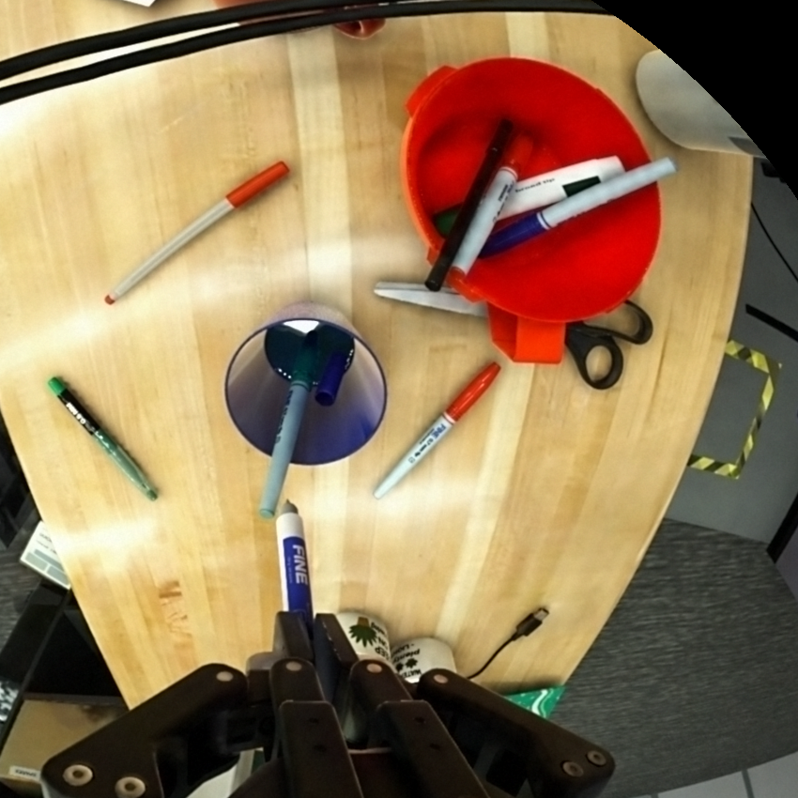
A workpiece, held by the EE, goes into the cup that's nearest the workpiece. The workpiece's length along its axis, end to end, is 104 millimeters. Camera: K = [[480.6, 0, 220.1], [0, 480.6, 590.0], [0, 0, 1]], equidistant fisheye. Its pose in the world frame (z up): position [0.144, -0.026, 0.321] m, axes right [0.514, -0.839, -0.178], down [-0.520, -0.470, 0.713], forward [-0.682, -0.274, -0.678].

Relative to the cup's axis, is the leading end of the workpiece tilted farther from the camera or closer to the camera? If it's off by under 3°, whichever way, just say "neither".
Closer
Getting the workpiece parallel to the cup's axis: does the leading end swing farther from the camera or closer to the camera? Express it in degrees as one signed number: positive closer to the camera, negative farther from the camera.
-6.6
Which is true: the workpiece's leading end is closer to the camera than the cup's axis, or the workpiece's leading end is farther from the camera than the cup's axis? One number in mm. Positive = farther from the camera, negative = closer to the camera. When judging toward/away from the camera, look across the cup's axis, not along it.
32.8
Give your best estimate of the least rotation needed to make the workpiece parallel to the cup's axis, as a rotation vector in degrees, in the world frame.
[-11, 1, 0]
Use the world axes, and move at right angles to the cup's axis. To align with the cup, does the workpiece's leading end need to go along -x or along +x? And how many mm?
+x, 29.7 mm
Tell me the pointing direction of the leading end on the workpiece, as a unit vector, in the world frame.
[0.02, 0.19, -0.98]
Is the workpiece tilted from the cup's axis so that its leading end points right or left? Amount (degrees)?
Left, 8.8°
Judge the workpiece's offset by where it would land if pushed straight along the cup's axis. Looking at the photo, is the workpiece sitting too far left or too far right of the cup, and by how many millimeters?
Too far left, 3.4 mm
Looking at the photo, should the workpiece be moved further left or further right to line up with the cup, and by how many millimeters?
Further right, 3.4 mm
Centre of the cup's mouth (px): (305, 396)
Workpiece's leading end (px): (287, 499)
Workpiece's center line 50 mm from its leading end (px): (295, 586)
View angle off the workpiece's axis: 42.4°
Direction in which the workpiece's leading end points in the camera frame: [0.02, -0.80, 0.60]
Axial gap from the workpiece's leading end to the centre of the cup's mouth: 44.7 mm
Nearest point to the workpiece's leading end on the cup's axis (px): (301, 437)
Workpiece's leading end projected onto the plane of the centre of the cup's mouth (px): (293, 451)
